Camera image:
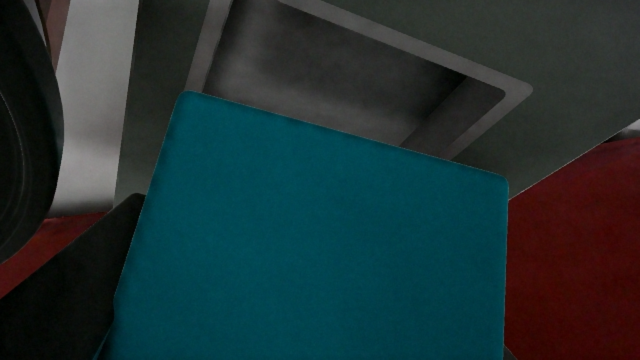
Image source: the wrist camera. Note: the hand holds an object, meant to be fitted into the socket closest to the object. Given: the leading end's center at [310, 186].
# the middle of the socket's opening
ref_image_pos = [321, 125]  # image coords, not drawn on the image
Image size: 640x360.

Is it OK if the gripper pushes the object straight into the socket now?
Not yet. Tilt the object's back end 11° towards the camera, pivoting on its leading end. Roll it 6° clockwise, as seen from its back end. Move the object 3.1 mm away from the camera. Then guide it straight in.

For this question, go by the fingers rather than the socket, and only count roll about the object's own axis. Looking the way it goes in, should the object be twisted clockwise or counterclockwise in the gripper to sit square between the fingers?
It should be twisted clockwise in the gripper.

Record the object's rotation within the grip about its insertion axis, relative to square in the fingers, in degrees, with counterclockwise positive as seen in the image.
+6°

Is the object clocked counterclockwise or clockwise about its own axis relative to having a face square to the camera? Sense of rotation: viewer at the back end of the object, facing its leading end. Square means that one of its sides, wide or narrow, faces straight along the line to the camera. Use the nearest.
clockwise

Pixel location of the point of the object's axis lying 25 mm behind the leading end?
[273, 355]

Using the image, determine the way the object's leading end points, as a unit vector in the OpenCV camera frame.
[0.19, -0.91, 0.37]

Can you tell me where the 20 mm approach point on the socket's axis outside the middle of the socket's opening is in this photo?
[301, 226]

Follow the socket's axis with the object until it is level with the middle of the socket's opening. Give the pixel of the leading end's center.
[324, 114]

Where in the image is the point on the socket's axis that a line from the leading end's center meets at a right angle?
[307, 195]

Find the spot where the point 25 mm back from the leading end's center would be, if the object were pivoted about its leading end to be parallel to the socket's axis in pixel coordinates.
[278, 351]

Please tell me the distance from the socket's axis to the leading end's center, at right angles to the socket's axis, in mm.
3.1 mm
